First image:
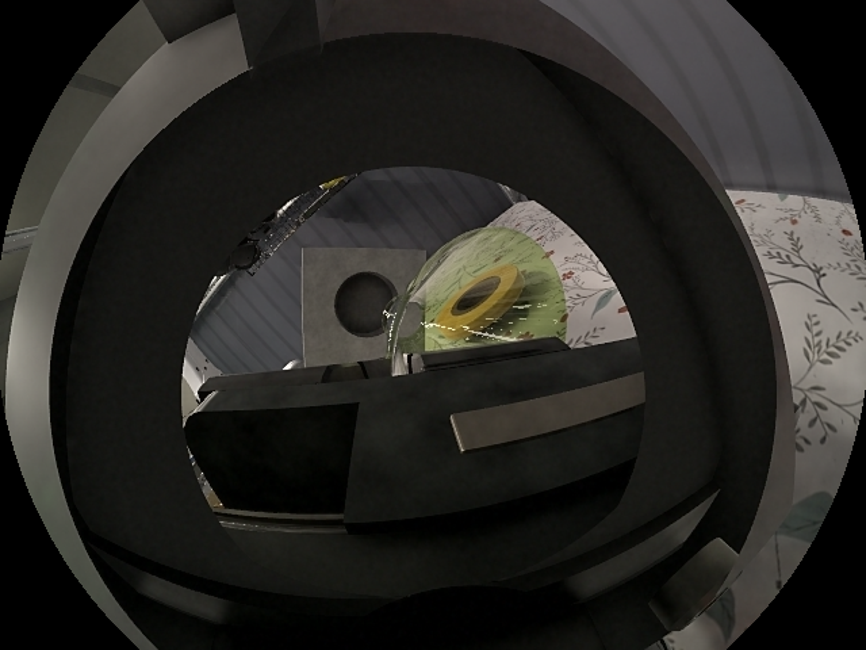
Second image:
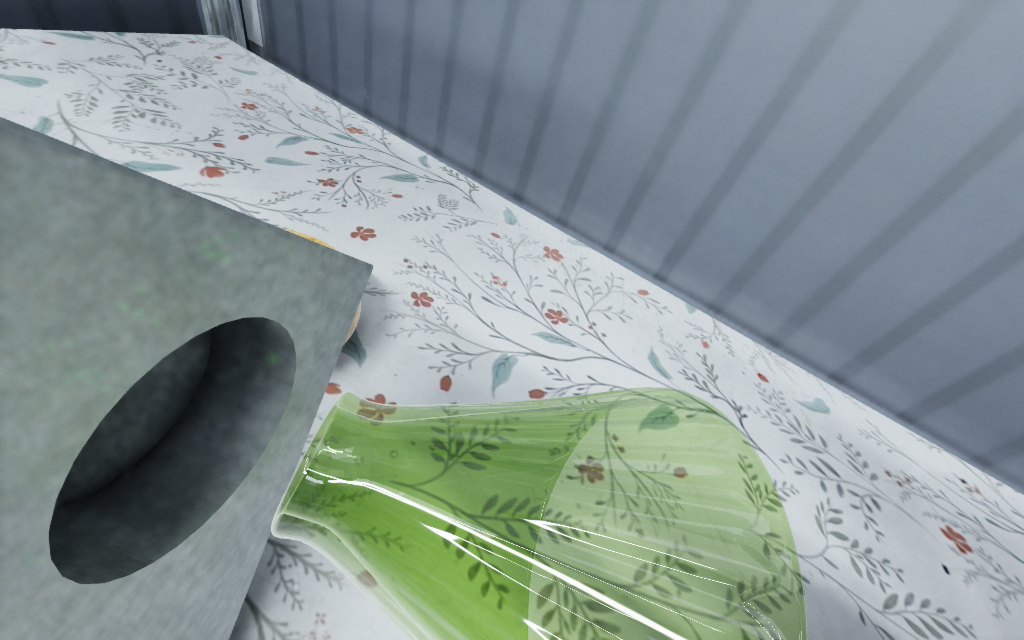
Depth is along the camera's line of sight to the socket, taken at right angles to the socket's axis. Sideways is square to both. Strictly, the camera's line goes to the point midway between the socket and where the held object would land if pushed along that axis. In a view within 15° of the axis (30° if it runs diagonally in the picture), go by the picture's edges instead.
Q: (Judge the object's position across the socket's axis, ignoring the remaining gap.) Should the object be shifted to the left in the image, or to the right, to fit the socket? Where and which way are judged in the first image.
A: It should be shifted to the left.
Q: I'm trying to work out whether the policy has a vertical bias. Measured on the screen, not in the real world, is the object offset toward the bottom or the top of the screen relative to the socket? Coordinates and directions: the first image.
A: Bottom
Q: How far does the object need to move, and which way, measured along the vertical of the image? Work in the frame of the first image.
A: 8 mm toward the top
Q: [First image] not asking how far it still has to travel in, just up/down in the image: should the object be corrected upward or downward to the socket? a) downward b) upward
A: b
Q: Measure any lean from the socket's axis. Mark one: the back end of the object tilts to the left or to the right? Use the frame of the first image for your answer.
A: right
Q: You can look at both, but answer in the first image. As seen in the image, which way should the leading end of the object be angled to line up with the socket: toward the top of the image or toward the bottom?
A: bottom
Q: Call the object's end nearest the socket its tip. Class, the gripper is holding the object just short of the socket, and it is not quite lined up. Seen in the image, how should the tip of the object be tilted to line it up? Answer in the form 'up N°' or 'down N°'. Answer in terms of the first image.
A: down 5°
